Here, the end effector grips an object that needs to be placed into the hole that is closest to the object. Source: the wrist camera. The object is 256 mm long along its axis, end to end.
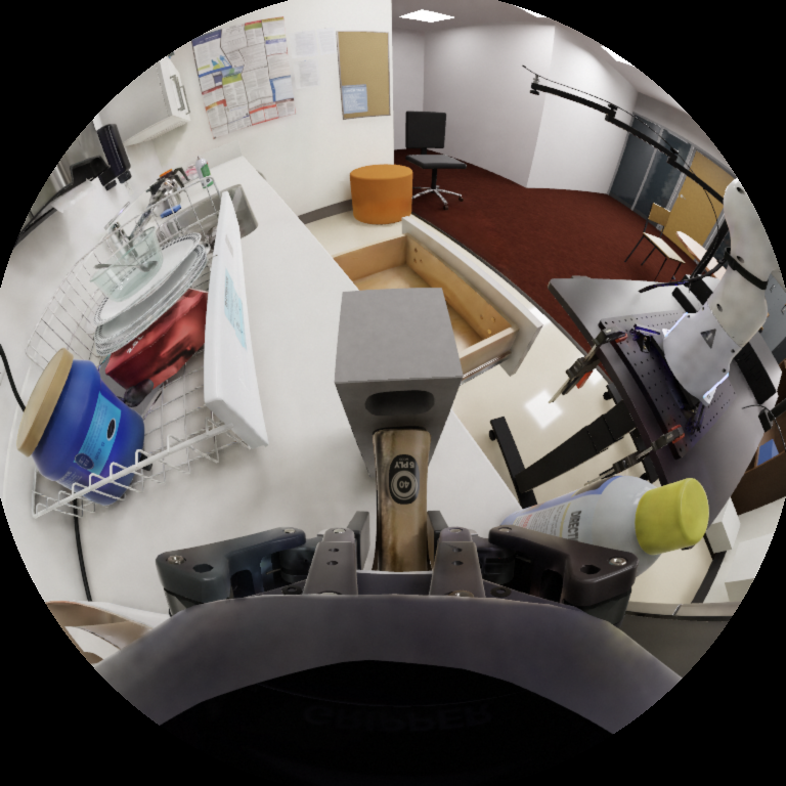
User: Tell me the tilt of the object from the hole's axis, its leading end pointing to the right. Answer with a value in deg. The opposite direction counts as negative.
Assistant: 4

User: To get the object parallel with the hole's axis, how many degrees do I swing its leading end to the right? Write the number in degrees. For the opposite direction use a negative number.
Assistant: -4

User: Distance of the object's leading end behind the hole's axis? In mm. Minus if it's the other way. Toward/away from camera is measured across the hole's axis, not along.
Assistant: -11.1

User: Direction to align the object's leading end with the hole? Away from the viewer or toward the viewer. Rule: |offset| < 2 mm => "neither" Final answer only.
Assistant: away
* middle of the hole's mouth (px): x=399, y=434
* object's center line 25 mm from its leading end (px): x=401, y=477
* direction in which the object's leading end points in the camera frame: [0.02, -0.87, 0.50]
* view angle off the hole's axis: 69°
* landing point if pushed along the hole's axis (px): x=401, y=427
